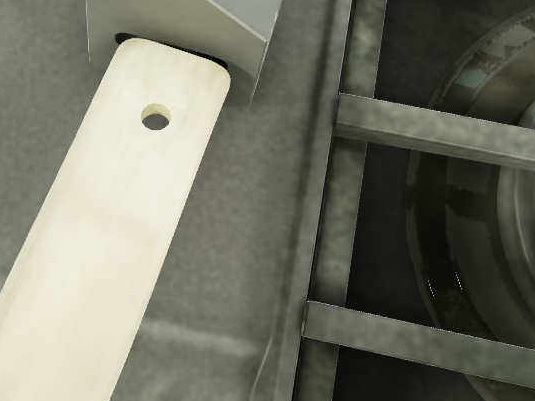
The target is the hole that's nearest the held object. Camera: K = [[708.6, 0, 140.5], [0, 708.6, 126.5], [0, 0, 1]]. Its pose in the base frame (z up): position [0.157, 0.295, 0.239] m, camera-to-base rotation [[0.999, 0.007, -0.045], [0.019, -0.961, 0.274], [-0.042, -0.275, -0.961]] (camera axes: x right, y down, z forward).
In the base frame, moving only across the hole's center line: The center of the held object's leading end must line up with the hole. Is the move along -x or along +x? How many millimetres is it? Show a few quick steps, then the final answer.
Move right ≈ -1.8 mm, along [0.93, -0.34, -0.13]
Move farther from the camera ≈ 4.1 mm, along [-0.22, -0.25, -0.94]
x: -1.8 × 0.93 + 4.1 × -0.22 = -2.6 mm
Answer: 2.6 mm -x
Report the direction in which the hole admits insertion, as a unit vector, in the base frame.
[0.29, 0.91, -0.30]
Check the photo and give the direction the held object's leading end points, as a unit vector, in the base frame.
[0.34, 0.92, -0.19]
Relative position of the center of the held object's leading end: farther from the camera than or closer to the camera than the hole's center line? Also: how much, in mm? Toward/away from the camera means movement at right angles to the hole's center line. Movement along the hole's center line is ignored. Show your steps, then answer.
Leading end at [178, 55], hole at [170, 52]
Gap along the axis ≈ 3.1 mm
Pushed straight in, it lands at [181, 45]
Its miss has a component of 11.2 px closer to the camera
Scale that way ≈ 2.76 px/mm
Offset = 11.2 / 2.76 = 4.1 mm
Answer: 4.1 mm closer
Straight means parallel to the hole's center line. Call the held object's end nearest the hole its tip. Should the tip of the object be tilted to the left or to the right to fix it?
The tip should be tilted to the left.
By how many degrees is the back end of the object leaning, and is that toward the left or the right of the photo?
2°, toward the left.
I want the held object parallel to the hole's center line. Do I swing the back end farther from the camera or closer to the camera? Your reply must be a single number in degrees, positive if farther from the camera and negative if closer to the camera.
-7
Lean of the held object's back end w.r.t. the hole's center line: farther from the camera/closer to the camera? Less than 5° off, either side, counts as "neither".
Farther
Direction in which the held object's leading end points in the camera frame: [0.36, -0.83, 0.42]
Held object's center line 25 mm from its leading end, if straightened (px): [143, 144]
